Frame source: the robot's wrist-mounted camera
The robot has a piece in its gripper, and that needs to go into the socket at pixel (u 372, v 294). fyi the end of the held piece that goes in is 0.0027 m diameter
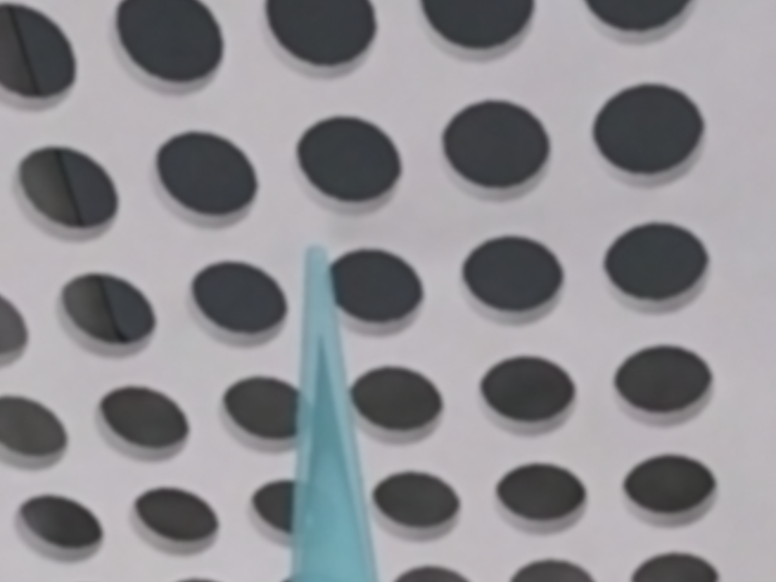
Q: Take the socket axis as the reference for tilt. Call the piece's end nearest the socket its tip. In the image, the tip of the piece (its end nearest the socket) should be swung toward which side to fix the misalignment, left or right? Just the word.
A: right
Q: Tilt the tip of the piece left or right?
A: Right
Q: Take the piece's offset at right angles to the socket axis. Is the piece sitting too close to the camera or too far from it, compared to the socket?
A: Too close
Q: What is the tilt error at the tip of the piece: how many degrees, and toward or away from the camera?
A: 13° toward the camera
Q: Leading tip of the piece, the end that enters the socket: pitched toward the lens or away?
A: Toward the lens
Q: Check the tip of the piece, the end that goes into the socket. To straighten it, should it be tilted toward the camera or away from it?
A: Away from it
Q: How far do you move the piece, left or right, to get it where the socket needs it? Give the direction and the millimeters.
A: 5 mm right
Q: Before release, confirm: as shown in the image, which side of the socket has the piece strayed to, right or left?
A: Left
